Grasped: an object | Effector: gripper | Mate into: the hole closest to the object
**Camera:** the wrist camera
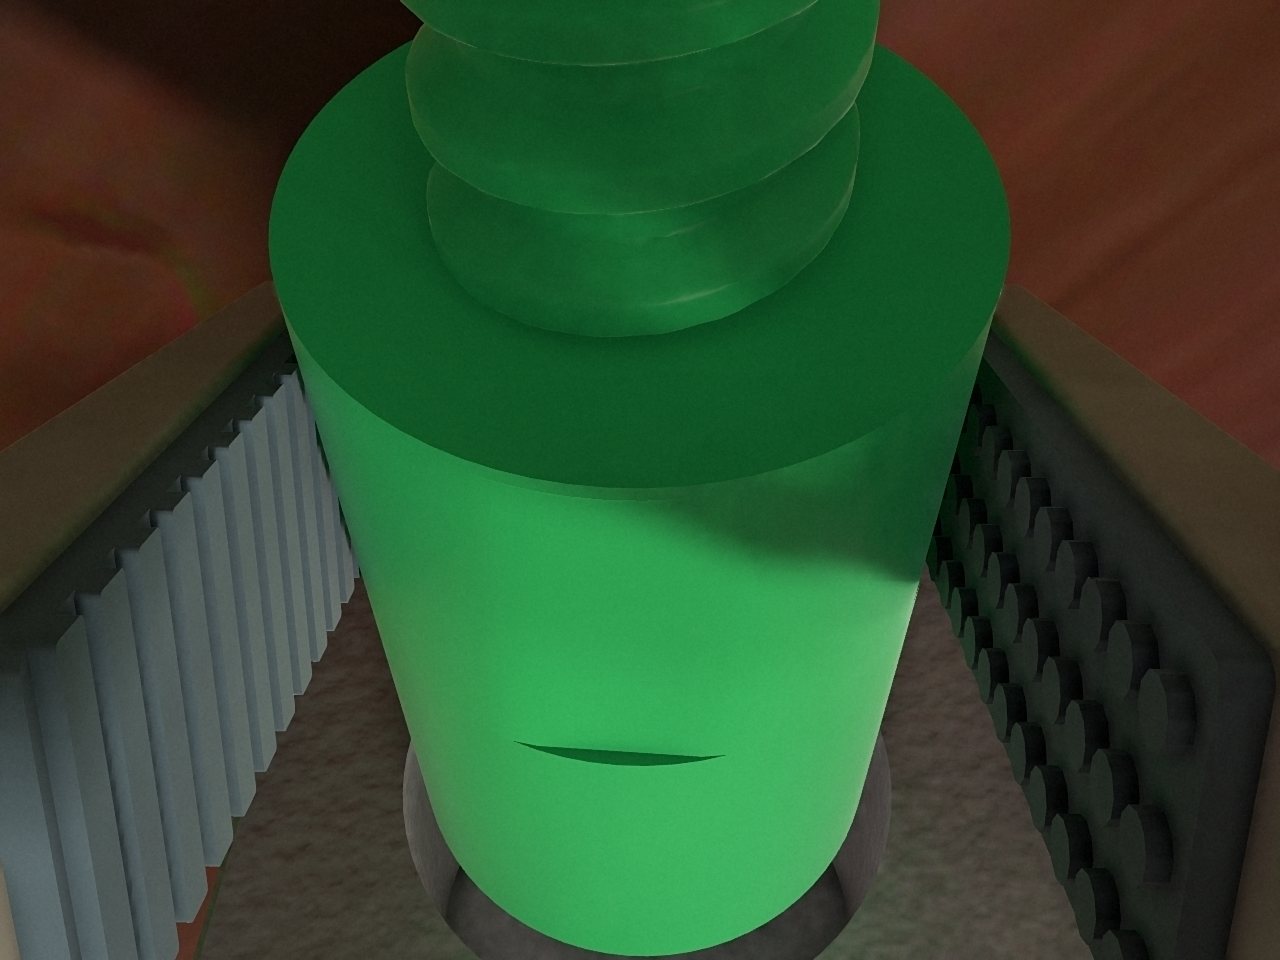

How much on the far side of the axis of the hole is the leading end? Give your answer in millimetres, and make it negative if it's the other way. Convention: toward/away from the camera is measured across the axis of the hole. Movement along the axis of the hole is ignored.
1.9
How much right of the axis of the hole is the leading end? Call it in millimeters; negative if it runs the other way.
-0.2
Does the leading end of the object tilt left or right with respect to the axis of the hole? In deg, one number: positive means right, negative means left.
0.2
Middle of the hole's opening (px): (647, 771)
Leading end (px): (644, 736)
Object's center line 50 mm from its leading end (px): (640, 392)
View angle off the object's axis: 27.0 degrees
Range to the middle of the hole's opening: 13.7 cm
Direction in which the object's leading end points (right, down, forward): [0.01, 0.61, 0.79]
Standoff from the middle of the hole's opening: 3.3 mm
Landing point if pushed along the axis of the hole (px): (644, 753)
